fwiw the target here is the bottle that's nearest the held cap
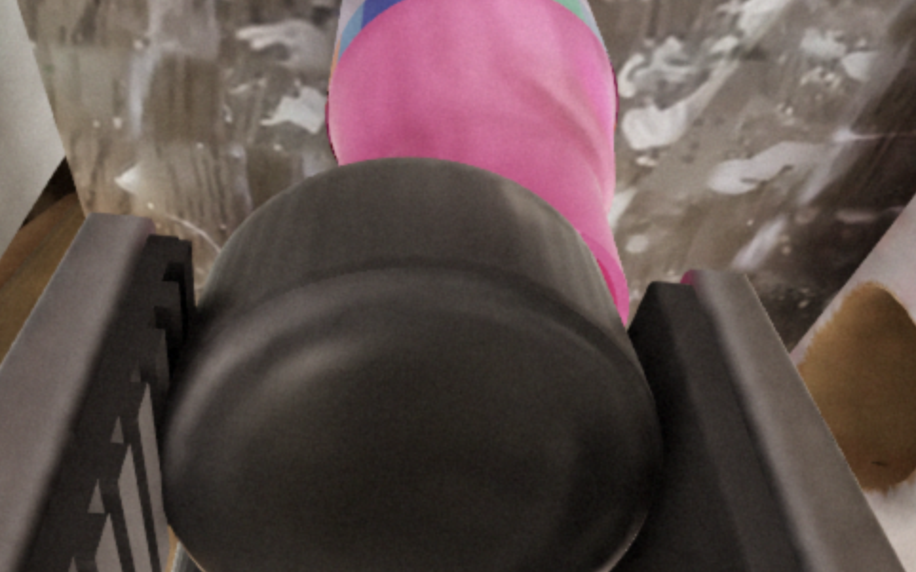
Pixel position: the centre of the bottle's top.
[490, 318]
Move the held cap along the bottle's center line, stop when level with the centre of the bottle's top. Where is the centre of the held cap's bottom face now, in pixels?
[405, 262]
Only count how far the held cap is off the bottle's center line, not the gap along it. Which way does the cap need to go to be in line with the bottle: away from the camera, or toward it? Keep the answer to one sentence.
It needs to go away from the camera.
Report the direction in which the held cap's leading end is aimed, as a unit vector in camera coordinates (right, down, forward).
[-0.01, -0.46, 0.89]
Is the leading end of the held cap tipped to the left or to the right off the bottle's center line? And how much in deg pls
left, 2°
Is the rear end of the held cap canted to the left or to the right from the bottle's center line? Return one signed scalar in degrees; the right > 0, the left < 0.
2
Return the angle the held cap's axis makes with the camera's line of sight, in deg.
36°
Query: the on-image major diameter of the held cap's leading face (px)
411 px
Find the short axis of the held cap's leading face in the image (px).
338 px
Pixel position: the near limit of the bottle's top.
[490, 210]
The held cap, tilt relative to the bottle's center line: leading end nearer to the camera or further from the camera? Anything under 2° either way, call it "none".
further
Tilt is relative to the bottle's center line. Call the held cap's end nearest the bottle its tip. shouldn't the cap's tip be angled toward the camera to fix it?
yes
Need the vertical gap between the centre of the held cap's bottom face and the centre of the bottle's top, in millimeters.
11 mm
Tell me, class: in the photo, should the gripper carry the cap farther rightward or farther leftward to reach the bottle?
It should carry it farther rightward.
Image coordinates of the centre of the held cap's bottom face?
[404, 343]
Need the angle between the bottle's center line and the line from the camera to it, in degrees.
46°
